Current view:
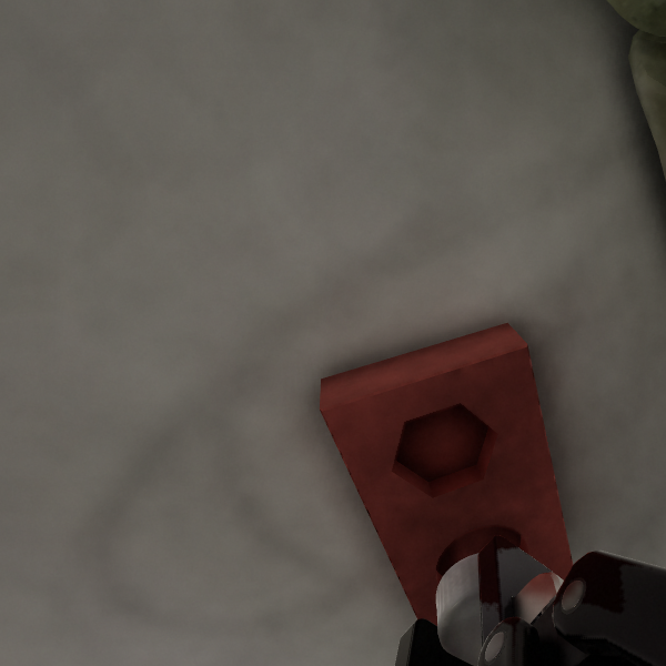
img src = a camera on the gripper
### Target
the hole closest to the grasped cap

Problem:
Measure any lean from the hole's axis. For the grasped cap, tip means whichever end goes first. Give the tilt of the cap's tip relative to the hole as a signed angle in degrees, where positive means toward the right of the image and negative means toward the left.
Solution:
+7°
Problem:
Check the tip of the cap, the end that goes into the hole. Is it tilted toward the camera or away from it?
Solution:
Away from it
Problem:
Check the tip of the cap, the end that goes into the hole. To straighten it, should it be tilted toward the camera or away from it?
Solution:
Toward the camera
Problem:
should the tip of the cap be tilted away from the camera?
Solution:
no
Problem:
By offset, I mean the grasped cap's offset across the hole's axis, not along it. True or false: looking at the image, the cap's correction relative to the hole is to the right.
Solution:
True
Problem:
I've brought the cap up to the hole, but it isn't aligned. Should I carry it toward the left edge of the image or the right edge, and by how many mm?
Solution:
The right edge, 1.8 mm
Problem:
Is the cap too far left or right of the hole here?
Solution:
left
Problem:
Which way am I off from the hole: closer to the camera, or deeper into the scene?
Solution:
Closer to the camera.
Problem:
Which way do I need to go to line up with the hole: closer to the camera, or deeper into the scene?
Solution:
Deeper into the scene.
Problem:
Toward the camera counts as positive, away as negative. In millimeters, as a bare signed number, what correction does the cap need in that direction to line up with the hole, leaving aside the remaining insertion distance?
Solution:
-5.1
